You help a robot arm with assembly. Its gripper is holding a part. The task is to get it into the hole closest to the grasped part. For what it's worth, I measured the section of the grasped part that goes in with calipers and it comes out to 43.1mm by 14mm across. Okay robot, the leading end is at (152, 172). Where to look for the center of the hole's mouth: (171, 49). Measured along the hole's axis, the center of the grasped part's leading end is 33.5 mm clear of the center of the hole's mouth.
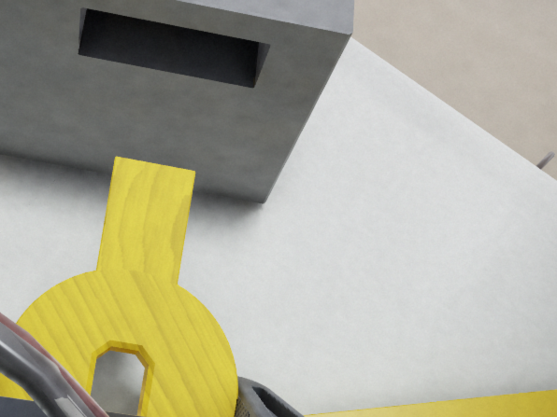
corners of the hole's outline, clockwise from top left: (80, 7), (271, 44), (254, 88), (77, 54)
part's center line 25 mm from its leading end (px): (135, 279)
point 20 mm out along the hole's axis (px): (161, 118)
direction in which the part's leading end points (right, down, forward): [0.16, -0.98, 0.08]
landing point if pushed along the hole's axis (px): (169, 56)
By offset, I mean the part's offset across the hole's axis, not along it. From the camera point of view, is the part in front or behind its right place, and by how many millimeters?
Behind, 2.3 mm
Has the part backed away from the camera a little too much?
Yes
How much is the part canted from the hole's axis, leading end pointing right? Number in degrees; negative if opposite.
+1
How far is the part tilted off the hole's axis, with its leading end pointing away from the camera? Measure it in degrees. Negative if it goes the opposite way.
-16
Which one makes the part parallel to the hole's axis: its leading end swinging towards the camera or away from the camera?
away
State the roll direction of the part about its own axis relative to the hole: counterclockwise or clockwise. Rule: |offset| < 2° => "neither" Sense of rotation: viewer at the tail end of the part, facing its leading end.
neither
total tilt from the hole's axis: 16°
